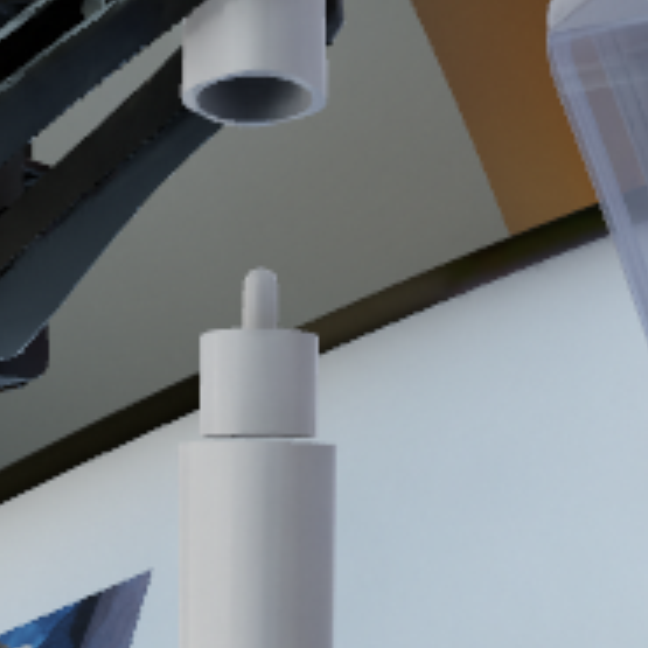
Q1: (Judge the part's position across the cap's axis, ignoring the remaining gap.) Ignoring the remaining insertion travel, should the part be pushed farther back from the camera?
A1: Yes.
